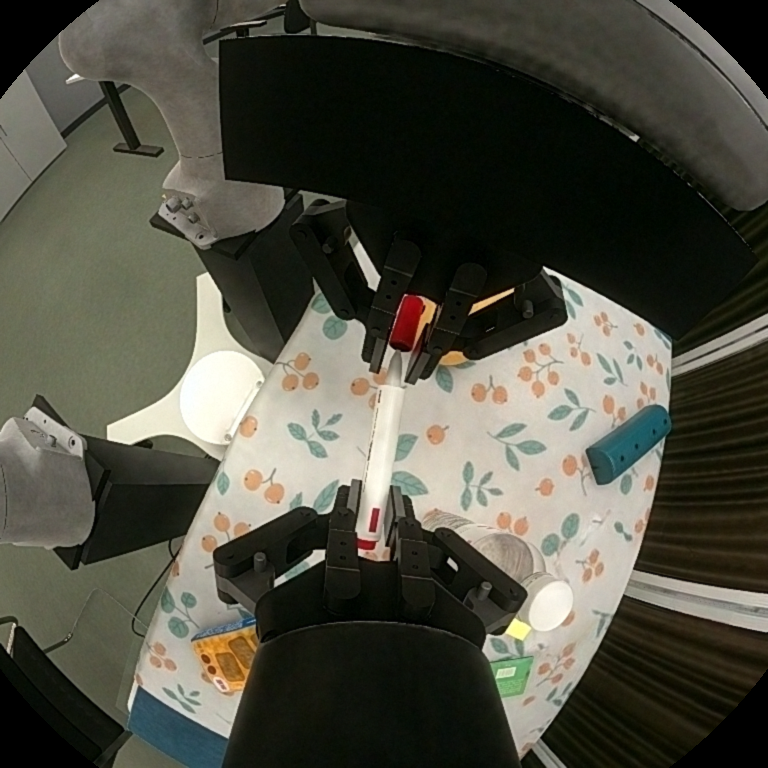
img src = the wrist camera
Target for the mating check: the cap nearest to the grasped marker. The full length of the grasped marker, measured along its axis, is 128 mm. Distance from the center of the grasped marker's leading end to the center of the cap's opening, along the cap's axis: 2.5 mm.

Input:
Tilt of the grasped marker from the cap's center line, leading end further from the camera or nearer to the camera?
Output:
nearer

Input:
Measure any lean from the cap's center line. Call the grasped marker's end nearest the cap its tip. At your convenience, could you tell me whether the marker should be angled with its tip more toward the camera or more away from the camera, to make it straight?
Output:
Away

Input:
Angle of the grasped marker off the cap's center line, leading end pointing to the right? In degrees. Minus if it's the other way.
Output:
-6

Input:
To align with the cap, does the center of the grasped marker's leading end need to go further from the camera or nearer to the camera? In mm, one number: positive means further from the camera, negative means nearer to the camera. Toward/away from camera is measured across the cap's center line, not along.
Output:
+1

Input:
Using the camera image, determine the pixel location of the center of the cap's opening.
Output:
(400, 347)

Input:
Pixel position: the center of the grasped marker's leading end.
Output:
(398, 350)

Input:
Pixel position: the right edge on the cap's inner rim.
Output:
(410, 350)

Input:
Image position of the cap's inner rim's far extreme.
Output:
(399, 351)

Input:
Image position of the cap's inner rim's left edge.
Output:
(390, 344)

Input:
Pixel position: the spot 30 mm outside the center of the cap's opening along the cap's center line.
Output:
(388, 389)

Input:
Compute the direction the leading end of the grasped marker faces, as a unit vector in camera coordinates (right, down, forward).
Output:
[0.16, -0.96, 0.22]

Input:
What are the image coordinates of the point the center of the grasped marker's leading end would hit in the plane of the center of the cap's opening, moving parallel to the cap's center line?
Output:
(399, 346)

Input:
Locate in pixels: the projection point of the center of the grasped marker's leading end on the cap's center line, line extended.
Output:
(399, 350)

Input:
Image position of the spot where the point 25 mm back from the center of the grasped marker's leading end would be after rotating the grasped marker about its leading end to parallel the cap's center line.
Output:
(388, 385)
